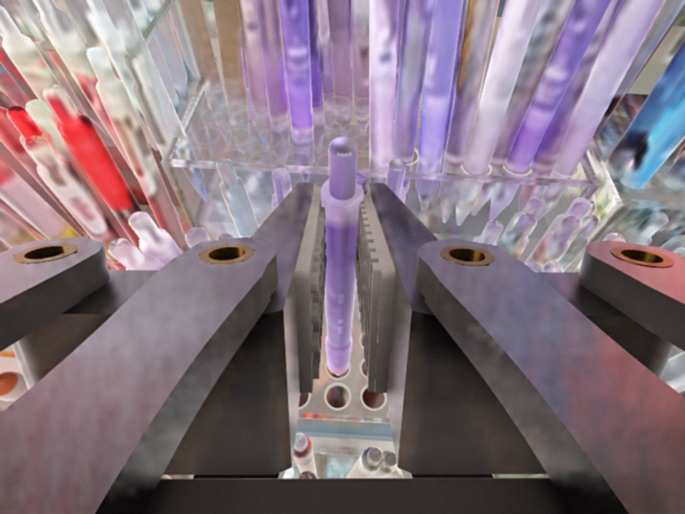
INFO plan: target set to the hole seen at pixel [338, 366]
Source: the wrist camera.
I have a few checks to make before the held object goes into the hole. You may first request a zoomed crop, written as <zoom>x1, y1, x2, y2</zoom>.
<zoom>280, 330, 380, 430</zoom>
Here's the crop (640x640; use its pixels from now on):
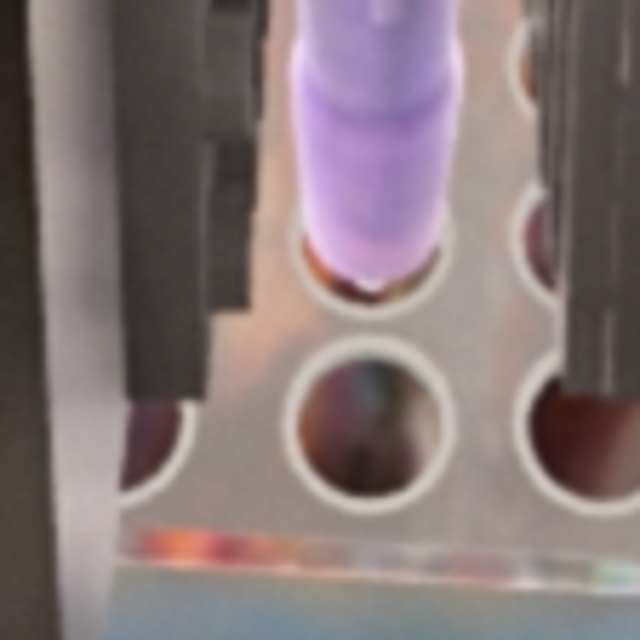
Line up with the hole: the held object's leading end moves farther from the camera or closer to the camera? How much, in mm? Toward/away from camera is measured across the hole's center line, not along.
5 mm farther
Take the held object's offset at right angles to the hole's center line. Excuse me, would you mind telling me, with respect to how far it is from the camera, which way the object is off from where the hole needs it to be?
Too near the camera
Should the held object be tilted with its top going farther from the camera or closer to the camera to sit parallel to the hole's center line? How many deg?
0.3° closer
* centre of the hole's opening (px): (371, 235)
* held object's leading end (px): (372, 282)
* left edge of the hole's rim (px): (301, 233)
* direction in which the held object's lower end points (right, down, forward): [-0.02, 0.56, 0.83]
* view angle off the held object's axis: 17.6°
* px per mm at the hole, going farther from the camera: 11.9
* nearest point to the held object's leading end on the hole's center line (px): (372, 215)
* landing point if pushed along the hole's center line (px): (371, 301)
